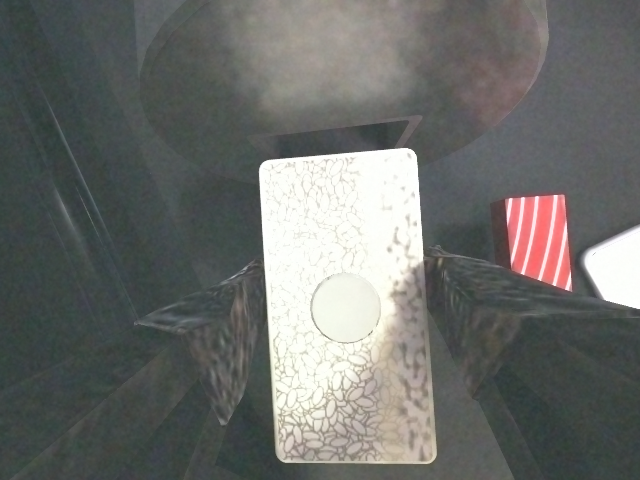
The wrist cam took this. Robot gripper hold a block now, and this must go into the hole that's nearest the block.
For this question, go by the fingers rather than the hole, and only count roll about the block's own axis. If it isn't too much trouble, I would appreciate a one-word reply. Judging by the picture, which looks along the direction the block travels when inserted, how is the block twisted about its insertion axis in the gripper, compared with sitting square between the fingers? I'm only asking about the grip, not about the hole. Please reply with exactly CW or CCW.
CW
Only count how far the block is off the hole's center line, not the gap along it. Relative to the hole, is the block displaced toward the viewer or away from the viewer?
Toward the viewer
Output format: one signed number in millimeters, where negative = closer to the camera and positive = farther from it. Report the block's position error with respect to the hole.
-6
